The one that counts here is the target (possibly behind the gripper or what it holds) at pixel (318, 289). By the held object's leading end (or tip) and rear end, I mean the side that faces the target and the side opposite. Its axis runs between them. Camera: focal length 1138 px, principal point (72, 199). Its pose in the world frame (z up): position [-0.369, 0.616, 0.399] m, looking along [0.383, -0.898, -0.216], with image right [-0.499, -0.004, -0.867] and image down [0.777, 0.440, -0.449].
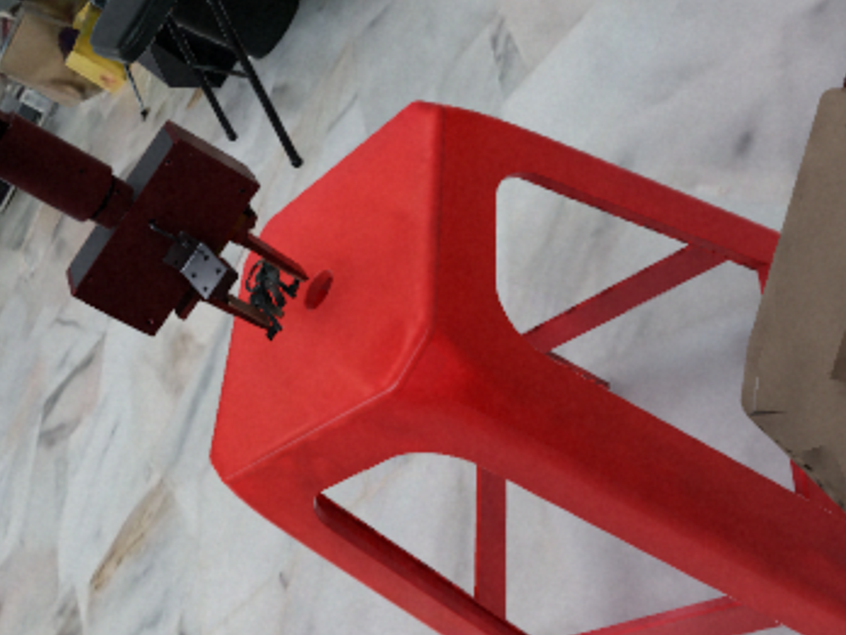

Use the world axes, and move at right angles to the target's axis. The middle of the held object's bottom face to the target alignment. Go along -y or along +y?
-y
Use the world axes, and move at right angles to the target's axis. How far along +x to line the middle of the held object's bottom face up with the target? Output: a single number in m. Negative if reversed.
-0.0100
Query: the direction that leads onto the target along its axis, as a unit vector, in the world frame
[0.00, 0.00, -1.00]
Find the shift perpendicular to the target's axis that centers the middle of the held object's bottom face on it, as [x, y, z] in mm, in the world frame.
[-10.0, -20.9, 0.0]
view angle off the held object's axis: 63°
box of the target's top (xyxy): [200, 76, 440, 493]
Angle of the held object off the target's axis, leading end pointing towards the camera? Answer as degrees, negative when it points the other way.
-3
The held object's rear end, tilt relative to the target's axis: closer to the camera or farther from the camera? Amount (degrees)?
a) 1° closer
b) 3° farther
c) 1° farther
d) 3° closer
d
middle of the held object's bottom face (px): (276, 291)
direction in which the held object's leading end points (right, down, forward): [0.84, 0.47, 0.27]
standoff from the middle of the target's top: 0.0376 m
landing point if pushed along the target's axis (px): (315, 312)
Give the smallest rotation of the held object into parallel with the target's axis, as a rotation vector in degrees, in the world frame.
[2, 3, 0]
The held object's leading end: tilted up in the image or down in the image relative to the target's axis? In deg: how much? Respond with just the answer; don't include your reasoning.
down, 2°
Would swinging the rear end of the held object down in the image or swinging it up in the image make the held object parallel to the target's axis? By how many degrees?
down, 2°
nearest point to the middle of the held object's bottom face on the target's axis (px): (279, 269)
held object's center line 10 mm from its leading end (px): (266, 286)
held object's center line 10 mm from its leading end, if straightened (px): (265, 286)
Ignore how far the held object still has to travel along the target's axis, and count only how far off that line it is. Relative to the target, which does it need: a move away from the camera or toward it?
away
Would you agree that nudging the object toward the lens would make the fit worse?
Yes
